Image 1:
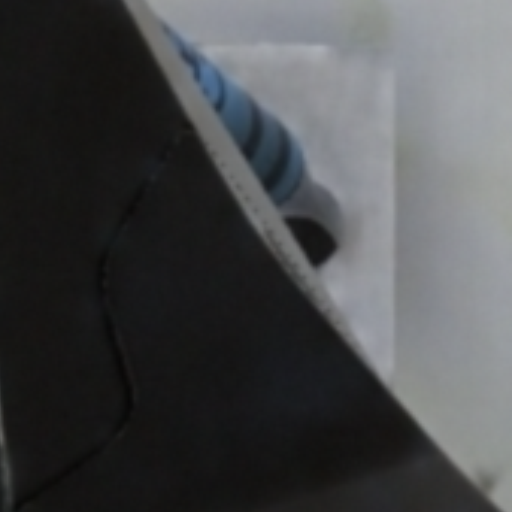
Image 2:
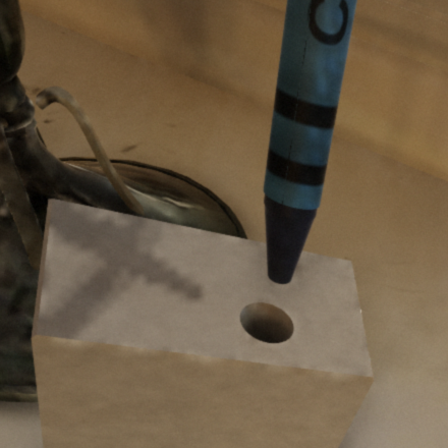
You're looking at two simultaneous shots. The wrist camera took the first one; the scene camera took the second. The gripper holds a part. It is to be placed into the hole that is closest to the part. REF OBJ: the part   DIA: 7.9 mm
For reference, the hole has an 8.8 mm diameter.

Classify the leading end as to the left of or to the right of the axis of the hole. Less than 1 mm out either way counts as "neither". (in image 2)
neither

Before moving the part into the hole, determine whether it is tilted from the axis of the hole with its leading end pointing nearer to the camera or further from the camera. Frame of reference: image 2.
Nearer

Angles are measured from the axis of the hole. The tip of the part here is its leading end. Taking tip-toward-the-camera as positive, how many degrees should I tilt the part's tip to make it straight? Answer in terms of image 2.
-16 degrees

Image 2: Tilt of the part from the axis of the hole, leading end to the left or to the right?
Right
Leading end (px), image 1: (300, 197)
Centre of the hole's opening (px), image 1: (295, 224)
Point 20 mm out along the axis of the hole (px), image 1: (297, 161)
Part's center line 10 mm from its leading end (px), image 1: (265, 170)
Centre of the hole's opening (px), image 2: (267, 322)
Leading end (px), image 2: (279, 280)
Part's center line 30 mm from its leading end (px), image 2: (314, 54)
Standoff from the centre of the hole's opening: 9.6 mm
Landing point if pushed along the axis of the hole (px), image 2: (266, 323)
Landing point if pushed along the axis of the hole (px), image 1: (299, 226)

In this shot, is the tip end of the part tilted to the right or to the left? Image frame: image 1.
It's tilted to the right.

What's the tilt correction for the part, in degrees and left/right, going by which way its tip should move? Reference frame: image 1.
18° left
